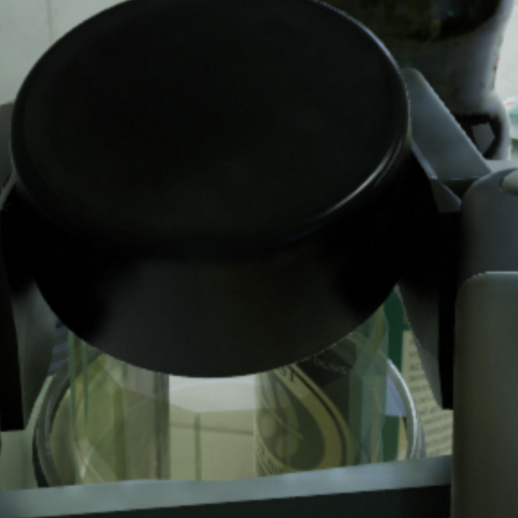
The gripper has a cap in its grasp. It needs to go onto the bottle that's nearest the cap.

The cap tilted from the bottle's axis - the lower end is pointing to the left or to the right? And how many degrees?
right, 3°
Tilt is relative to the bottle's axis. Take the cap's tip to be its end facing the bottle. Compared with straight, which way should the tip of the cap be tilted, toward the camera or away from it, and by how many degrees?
Toward the camera, 15°
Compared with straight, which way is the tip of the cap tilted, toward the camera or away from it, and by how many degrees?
Away from the camera, 15°
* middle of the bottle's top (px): (225, 307)
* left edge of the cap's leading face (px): (28, 220)
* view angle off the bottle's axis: 54°
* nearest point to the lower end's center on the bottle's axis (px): (224, 210)
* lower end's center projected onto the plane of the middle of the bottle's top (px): (220, 307)
